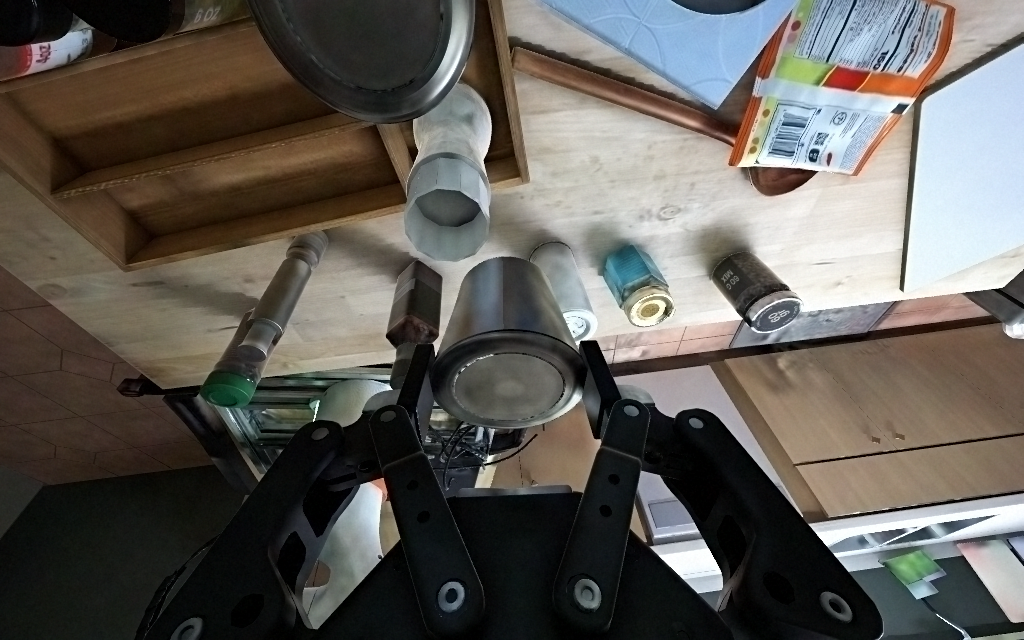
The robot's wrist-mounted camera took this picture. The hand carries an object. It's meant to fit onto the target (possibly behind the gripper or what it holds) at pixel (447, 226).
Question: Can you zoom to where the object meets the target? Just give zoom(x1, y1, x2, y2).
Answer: zoom(310, 170, 620, 480)
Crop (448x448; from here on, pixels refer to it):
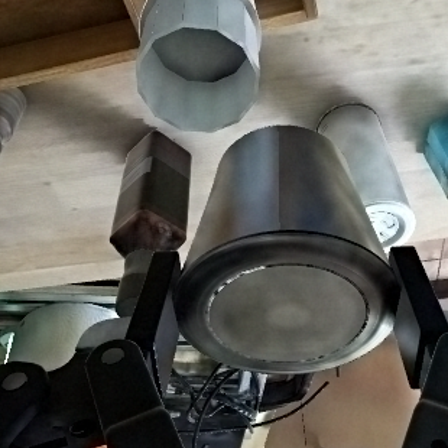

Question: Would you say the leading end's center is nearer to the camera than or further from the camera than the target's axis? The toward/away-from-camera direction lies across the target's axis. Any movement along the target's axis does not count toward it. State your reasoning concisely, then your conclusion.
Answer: Leading end at (283, 180), target at (198, 82)
Gap along the axis ≈ 20.0 mm
Pushed straight on, it lands at (278, 147)
Its miss has a component of 66.9 px further from the camera
Scale that way ≈ 2.31 px/mm
Offset = 66.9 / 2.31 = 29.0 mm
Answer: Further

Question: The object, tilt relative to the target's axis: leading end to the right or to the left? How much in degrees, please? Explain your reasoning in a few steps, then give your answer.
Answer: Leading end at (283, 180)
50 mm back along its center line: (285, 288)
If it were straight, that would be at (296, 290)
The difference has a component of 10.8 px to the left
At about 3.39 px/mm, that's 10.8 / 3.39 = 3.2 mm
Its rear end leans asin(3.2 / 50) = 4° that way, so its leading end points to the right
Answer: 4 degrees right
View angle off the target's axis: 30 degrees
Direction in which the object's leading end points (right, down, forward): [-0.03, -0.68, 0.73]
